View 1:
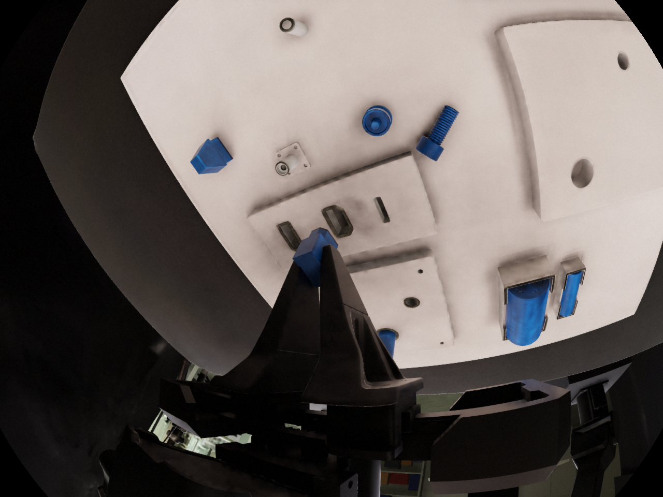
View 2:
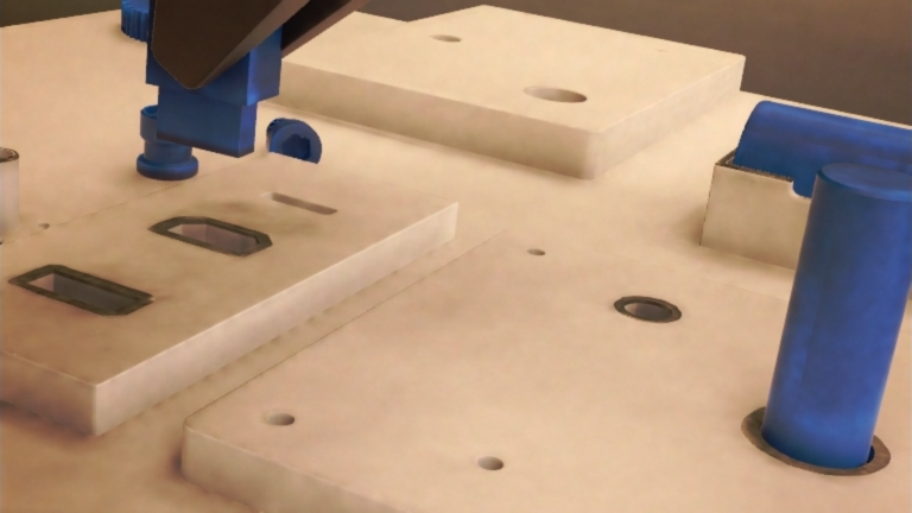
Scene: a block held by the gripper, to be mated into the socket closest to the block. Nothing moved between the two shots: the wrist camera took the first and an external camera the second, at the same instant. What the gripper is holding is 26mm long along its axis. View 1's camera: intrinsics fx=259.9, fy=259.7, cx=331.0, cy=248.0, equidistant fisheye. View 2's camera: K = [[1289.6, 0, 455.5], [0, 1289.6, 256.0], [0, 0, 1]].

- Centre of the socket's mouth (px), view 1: (338, 221)
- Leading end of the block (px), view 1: (326, 240)
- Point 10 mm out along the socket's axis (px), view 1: (334, 230)
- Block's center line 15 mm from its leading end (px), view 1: (319, 257)
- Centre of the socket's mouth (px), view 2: (215, 234)
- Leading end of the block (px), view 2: (209, 143)
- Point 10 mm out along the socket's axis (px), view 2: (217, 184)
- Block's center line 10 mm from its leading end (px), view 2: (212, 90)
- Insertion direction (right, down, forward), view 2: [-0.11, 0.93, 0.35]
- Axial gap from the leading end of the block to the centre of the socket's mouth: 18.6 mm
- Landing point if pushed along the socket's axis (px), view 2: (205, 237)
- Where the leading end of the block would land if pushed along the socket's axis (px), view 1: (334, 222)

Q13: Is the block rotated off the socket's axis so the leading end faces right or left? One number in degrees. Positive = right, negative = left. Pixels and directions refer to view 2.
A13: -1

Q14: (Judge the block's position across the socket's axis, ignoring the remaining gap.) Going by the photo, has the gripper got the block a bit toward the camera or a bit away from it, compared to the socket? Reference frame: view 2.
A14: A bit toward the camera, 2.1 mm.

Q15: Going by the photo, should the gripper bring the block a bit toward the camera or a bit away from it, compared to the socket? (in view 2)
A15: A bit away from the camera, 2.1 mm.

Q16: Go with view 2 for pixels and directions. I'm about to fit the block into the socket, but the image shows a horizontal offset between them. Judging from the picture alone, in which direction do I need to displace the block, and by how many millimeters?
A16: Right, 1.9 mm.
